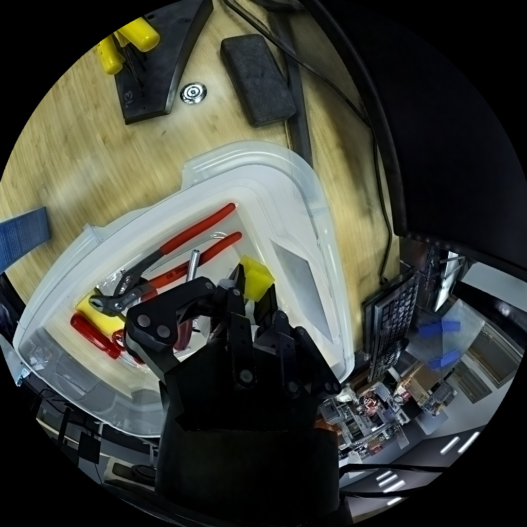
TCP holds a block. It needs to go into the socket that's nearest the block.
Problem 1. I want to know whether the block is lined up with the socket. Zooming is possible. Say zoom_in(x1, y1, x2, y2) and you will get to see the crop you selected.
zoom_in(190, 250, 290, 350)
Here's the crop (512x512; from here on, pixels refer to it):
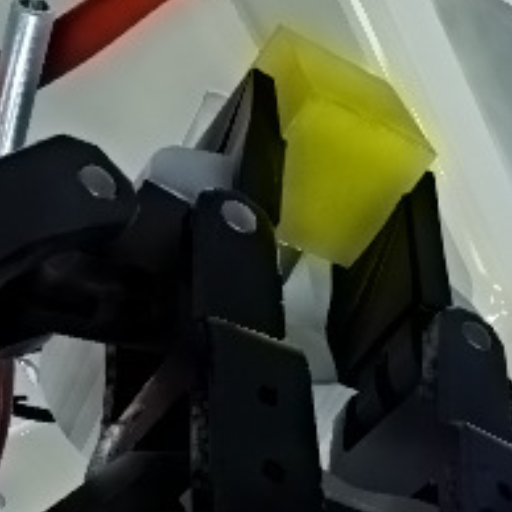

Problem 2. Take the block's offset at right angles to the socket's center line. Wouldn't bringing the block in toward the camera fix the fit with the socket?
No

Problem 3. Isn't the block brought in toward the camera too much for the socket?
Yes

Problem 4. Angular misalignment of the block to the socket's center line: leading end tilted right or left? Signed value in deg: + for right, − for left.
-6

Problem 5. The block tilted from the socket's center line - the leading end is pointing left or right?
left

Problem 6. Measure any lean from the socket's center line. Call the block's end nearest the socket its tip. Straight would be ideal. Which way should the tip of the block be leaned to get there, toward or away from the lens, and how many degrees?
Away from the lens, 3°

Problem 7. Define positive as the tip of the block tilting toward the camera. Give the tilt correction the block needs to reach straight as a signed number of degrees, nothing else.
-3

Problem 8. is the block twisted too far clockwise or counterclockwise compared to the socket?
counterclockwise

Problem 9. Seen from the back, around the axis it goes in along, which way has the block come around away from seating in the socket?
Counterclockwise

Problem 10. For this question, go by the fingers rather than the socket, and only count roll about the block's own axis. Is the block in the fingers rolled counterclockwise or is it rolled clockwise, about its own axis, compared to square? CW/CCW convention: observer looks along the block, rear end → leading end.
counterclockwise

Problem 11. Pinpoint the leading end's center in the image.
(274, 202)

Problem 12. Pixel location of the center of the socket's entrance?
(250, 269)

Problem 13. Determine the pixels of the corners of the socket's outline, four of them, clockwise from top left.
(184, 208), (304, 251), (322, 333), (187, 290)

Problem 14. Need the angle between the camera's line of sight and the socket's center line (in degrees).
60 degrees

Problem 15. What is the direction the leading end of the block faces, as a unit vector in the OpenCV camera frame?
[-0.57, 0.79, 0.22]

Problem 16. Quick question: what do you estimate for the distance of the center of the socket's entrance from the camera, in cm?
18.3 cm

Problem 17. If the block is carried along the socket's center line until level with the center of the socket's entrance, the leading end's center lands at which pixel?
(231, 281)

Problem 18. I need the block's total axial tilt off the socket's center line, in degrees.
7 degrees
